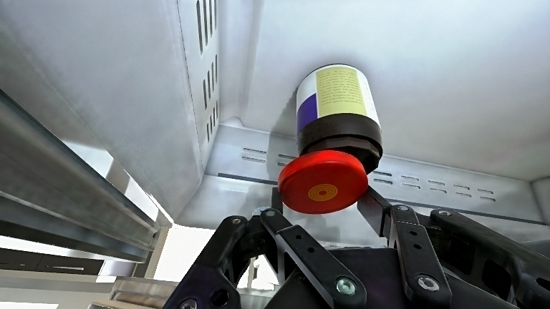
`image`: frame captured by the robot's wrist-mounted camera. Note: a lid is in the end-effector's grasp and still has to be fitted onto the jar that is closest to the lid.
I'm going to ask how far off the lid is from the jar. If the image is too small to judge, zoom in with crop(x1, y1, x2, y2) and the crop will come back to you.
crop(210, 30, 430, 250)
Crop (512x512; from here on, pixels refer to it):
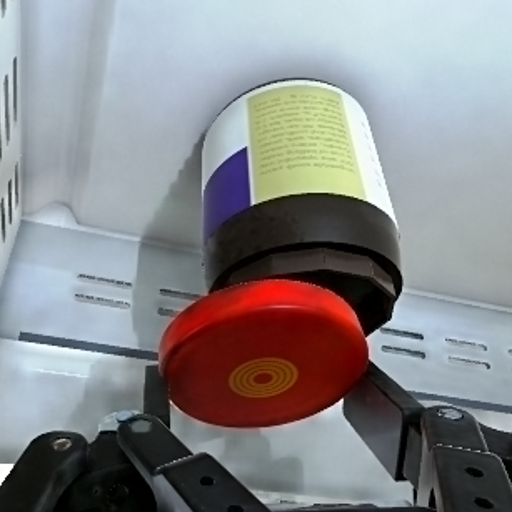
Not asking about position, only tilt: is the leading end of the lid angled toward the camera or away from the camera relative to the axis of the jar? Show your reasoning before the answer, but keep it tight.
If it were straight, the lid would be seen about 65° from end-on
It's seen about 53° from end-on
Its tail end leans 65 - 53 = 12° toward the camera, so its leading end points away from the camera
So: away
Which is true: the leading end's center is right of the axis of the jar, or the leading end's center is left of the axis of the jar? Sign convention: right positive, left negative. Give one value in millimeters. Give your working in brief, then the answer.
Leading end at (256, 350), jar at (303, 317)
Gap along the axis ≈ 13.2 mm
Pushed straight on, it lands at (254, 315)
Its miss has a component of 47.9 px left
Scale that way ≈ 3.05 px/mm
Offset = 47.9 / 3.05 = 15.7 mm
So: -15.7
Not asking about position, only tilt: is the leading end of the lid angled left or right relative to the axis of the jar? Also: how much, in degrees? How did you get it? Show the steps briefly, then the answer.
Leading end at (256, 350)
10 mm back along its center line: (262, 375)
If it were straight, that would be at (258, 379)
The difference has a component of 4.6 px right
At about 3.28 px/mm, that's 4.6 / 3.28 = 1.4 mm
Its tail end leans asin(1.4 / 10) = 8° that way, so its leading end points left
So: left, 8°
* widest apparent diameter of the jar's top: 177 px
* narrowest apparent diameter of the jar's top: 81 px
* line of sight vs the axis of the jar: 61°
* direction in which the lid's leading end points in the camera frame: [-0.02, -0.70, 0.72]
